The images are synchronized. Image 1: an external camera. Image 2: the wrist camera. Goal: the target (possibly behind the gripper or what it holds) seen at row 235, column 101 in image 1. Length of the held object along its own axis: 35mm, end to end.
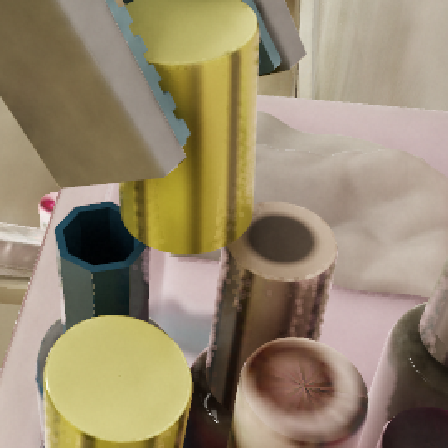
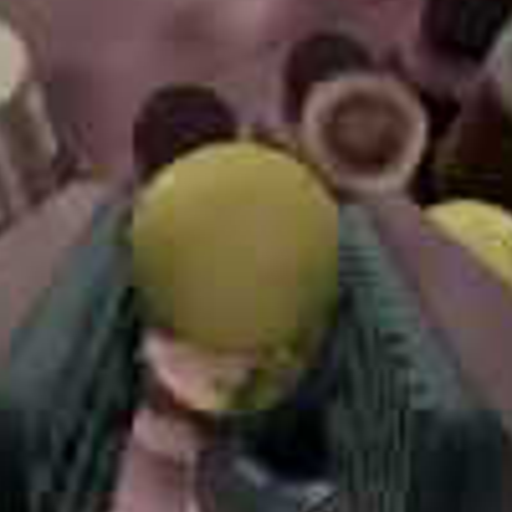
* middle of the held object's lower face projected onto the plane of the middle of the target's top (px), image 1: [184, 233]
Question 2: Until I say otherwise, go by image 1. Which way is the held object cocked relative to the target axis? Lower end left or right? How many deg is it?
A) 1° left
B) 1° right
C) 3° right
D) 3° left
C
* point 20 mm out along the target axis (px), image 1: [98, 148]
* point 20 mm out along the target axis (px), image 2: [315, 386]
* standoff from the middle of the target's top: 5.8 mm
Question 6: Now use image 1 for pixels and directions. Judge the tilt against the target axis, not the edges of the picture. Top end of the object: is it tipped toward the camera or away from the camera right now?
away
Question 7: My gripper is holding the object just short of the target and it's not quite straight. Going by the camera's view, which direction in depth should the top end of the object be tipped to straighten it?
Toward the camera
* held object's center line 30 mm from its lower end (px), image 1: [181, 53]
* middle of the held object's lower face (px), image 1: [185, 209]
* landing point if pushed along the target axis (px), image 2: [230, 347]
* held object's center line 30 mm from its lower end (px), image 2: [236, 262]
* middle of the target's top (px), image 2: [298, 427]
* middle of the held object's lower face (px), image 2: [232, 333]
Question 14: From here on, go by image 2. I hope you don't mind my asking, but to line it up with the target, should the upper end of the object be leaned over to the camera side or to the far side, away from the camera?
Far side
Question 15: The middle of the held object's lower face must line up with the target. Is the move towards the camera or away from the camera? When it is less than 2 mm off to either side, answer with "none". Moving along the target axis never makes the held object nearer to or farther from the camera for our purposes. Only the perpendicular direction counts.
towards
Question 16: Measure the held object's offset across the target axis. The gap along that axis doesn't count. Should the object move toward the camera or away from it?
toward
